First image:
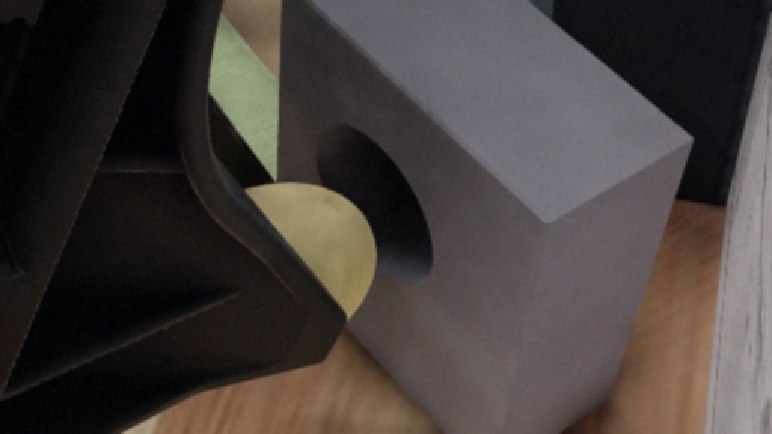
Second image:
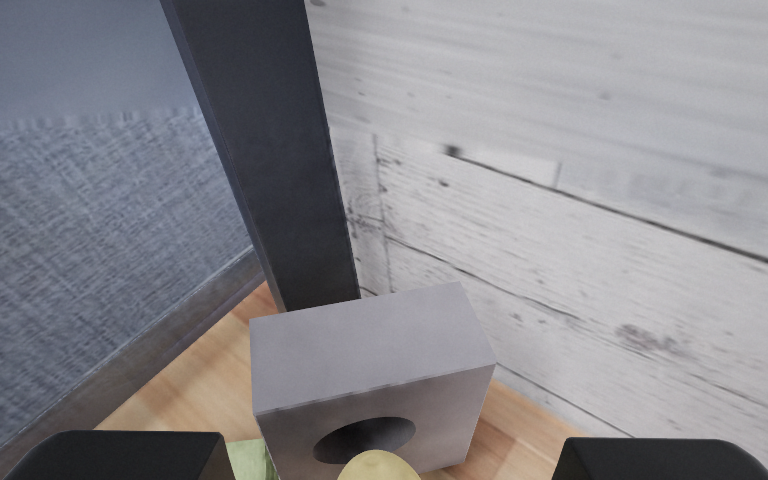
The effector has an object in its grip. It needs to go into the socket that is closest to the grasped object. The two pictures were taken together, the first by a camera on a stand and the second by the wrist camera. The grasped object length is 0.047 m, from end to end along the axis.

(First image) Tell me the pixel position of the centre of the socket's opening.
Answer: [372, 204]
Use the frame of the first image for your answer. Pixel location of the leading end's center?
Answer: [361, 225]
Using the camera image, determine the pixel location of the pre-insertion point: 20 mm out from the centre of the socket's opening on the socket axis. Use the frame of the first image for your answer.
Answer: [286, 251]
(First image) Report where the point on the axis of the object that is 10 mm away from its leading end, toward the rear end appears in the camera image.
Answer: [320, 246]
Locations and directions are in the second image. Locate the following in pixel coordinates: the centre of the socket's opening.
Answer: [365, 441]
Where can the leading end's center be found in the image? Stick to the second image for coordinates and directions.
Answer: [367, 453]
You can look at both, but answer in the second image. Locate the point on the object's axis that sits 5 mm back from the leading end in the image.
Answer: [370, 468]
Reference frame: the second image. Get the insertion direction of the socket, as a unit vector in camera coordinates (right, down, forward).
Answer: [-0.23, -0.67, 0.70]
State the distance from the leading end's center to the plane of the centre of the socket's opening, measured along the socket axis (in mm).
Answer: 2.5 mm
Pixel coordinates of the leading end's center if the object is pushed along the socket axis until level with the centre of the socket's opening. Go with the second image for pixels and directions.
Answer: [366, 446]
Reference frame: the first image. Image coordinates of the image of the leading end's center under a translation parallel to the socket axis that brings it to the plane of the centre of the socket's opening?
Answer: [371, 219]
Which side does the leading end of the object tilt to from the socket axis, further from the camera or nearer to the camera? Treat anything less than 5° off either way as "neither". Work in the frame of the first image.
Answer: neither
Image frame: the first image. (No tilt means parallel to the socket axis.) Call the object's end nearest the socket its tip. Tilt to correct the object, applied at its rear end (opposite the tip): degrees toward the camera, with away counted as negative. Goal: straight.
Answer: -3°
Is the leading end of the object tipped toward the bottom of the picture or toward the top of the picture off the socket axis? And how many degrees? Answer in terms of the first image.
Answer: Down, 1°
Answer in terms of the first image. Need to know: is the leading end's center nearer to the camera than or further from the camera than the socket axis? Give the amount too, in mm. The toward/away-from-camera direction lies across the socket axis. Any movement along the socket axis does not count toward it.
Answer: Further, 3.2 mm
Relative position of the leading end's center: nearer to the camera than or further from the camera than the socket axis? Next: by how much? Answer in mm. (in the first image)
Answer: Further, 3.2 mm
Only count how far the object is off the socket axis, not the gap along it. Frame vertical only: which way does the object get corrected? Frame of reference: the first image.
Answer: Toward the top
